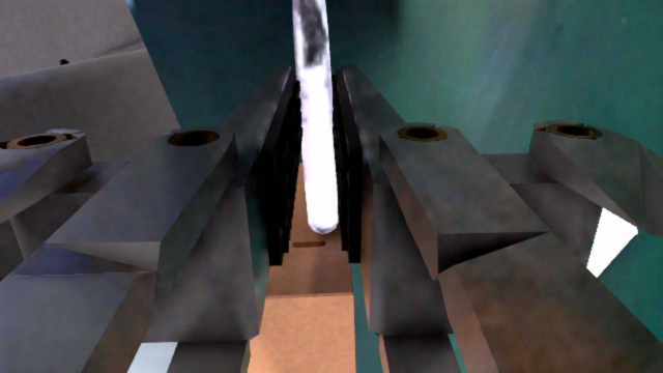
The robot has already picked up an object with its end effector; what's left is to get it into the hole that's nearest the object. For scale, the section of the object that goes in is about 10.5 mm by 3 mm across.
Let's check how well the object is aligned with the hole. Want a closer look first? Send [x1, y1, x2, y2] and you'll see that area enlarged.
[280, 140, 420, 280]
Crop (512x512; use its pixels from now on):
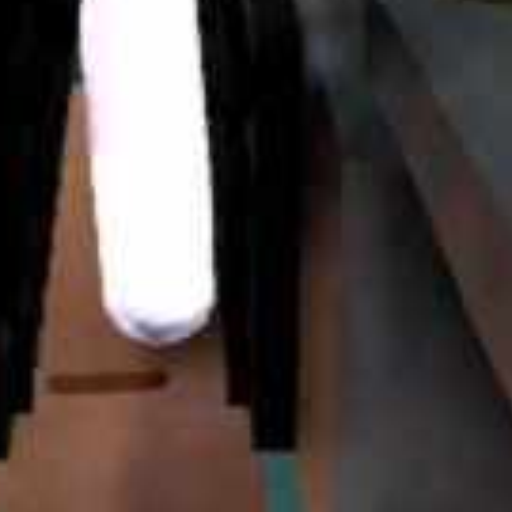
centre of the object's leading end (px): (161, 335)
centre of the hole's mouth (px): (107, 382)
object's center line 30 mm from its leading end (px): (143, 63)
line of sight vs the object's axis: 51.5 deg
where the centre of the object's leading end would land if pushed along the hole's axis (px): (162, 350)
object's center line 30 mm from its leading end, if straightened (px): (144, 38)
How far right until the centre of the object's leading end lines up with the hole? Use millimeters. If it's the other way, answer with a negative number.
-5.4
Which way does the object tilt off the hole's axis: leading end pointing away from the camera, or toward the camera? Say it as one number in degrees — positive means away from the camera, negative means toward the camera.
11.1
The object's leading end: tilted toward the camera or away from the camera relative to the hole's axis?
away
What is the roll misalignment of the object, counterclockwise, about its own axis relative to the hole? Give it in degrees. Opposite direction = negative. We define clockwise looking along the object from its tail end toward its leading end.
2.3
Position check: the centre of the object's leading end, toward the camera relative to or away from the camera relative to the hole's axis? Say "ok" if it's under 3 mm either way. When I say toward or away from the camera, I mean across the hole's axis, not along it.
away
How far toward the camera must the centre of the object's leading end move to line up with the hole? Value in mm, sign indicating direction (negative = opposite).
5.7
